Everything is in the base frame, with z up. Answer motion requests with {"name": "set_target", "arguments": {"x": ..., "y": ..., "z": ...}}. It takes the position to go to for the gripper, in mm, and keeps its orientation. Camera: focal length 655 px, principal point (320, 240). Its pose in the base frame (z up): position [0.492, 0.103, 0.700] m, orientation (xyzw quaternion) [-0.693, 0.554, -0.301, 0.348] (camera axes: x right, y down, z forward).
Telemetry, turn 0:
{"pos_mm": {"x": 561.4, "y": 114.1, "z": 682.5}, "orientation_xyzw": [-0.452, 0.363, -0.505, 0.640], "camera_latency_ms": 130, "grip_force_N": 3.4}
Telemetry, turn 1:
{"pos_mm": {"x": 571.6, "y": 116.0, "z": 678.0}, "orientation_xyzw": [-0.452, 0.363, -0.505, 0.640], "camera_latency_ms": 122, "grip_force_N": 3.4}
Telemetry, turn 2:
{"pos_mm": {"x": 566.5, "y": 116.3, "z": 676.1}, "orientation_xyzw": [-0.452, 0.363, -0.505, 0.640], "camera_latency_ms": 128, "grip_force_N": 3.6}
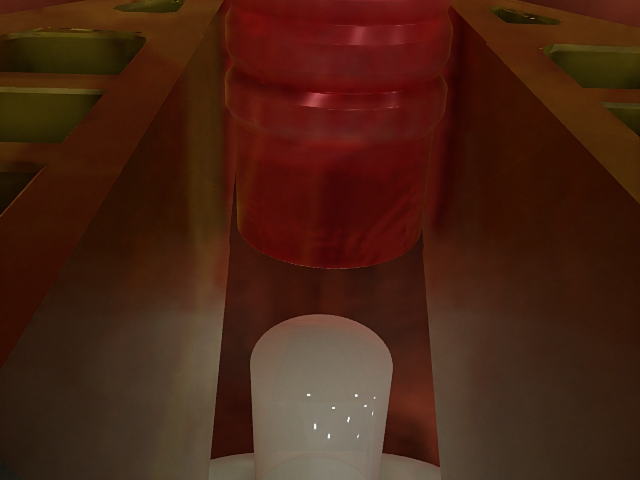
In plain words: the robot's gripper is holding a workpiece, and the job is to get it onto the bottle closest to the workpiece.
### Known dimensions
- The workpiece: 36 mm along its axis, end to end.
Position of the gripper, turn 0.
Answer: {"x": 561.4, "y": 114.1, "z": 682.5}

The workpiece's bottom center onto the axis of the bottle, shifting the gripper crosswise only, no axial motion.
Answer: {"name": "set_target", "arguments": {"x": 564.8, "y": 116.1, "z": 676.1}}

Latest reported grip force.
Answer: 3.6 N
